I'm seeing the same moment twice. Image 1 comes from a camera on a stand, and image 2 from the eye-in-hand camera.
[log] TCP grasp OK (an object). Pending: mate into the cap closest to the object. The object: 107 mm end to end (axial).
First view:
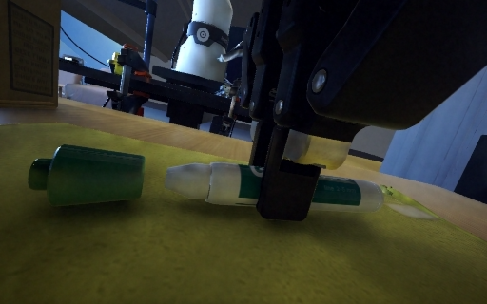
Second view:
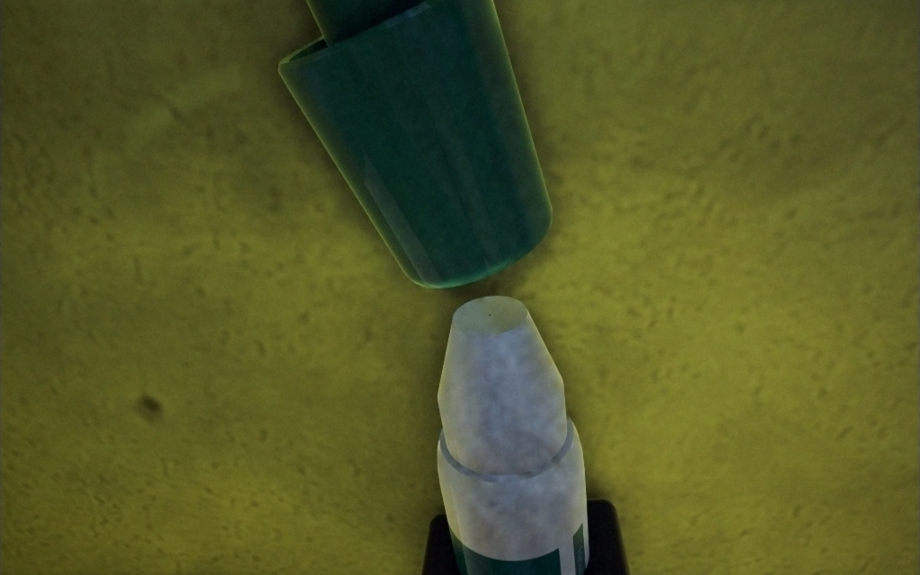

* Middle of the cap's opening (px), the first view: (142, 176)
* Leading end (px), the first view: (166, 178)
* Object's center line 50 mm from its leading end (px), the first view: (279, 188)
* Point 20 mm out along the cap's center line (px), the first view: (194, 178)
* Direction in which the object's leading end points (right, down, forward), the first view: [-0.94, -0.14, -0.30]
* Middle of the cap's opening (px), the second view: (478, 242)
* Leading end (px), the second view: (489, 314)
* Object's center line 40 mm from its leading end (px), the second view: (523, 563)
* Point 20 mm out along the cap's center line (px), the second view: (543, 386)
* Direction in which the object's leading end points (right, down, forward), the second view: [-0.14, -0.87, -0.48]
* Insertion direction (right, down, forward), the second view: [-0.39, -0.80, -0.46]
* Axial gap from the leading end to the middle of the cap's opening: 8 mm
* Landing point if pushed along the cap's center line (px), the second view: (460, 251)
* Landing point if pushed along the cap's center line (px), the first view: (142, 177)

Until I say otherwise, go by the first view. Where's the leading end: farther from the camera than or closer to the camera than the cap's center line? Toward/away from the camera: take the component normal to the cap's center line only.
Closer

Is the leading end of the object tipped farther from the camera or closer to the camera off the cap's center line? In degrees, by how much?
Farther, 14°

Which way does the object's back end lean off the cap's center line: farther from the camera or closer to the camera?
Closer

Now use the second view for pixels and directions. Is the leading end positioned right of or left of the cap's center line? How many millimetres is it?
Left, 2 mm

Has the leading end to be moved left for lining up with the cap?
No

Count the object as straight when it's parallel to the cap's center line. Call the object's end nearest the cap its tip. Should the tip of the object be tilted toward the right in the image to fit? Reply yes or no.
no

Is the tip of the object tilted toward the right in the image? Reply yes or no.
yes
